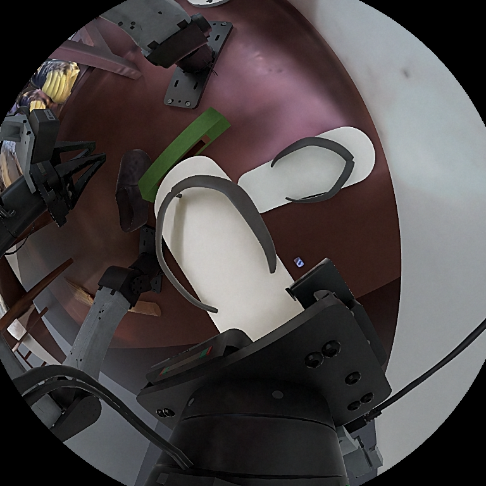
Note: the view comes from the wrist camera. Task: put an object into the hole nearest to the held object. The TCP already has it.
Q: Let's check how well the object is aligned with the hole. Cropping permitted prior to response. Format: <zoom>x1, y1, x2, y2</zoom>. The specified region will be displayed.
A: <zoom>60, 130, 320, 390</zoom>
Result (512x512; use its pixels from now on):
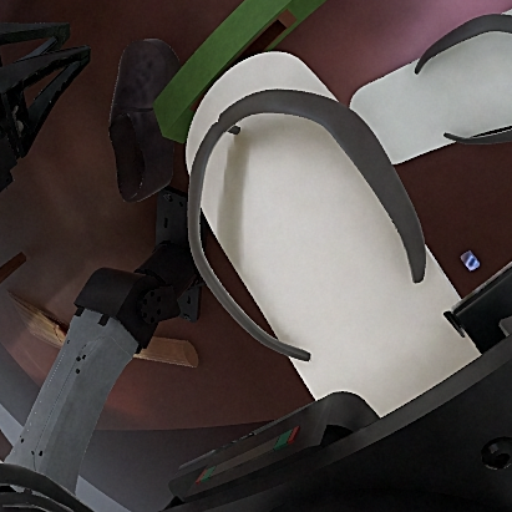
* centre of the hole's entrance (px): [241, 63]
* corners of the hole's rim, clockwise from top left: [277, 18], [287, 28], [209, 106], [198, 100]
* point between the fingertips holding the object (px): [400, 370]
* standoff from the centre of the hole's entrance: 8 mm
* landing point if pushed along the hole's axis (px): [221, 76]
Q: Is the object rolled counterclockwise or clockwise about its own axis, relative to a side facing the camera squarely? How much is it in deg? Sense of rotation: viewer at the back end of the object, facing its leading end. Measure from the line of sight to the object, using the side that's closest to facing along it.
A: counterclockwise, 19°
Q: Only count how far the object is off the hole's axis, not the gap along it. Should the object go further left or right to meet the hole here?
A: right
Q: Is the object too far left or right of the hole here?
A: left
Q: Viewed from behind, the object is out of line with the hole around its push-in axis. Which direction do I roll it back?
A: Counterclockwise
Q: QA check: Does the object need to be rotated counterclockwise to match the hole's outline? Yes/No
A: Yes
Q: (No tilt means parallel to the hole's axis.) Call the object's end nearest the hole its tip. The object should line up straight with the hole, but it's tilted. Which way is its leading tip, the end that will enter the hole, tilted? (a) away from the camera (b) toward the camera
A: a
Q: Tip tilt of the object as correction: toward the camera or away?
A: As correction, the tip should be tilted 5° toward the camera.
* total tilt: 5°
